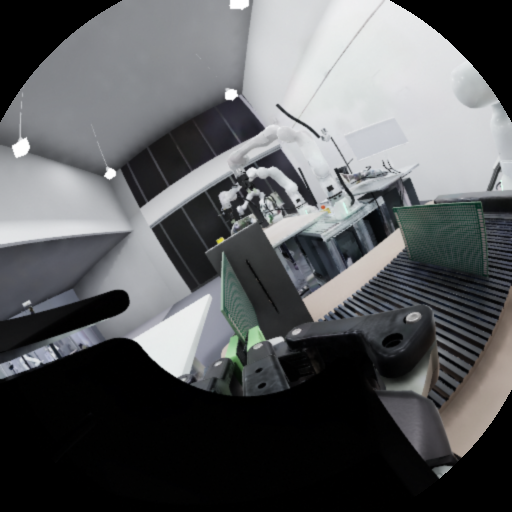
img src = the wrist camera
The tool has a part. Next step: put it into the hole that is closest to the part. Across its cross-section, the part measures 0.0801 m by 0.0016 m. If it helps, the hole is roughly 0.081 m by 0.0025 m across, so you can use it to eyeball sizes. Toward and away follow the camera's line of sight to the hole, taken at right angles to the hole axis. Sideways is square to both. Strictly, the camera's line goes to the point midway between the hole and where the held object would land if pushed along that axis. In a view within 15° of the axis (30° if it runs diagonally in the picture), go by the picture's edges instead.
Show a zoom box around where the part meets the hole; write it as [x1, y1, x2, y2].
[190, 210, 340, 360]
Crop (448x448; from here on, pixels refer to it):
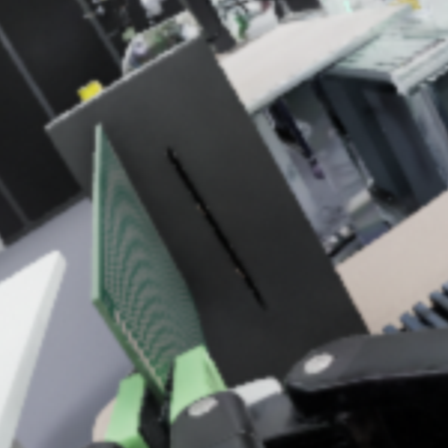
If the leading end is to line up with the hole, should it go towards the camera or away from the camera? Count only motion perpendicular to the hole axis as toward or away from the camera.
Away
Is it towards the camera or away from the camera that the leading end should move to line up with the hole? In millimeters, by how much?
Away, 20.0 mm
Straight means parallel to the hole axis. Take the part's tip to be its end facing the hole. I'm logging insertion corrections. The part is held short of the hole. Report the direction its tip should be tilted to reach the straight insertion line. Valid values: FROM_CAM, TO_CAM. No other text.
FROM_CAM
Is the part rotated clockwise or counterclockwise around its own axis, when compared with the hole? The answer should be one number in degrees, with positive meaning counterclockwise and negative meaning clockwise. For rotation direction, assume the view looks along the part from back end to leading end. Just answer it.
-5
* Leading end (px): (146, 216)
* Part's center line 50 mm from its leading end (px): (158, 280)
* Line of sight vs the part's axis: 23°
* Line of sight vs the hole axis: 19°
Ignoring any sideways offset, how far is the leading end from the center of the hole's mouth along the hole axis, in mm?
Hard to tell from this far: probably 0 to 23 mm. A closer look would help.
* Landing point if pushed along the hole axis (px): (145, 212)
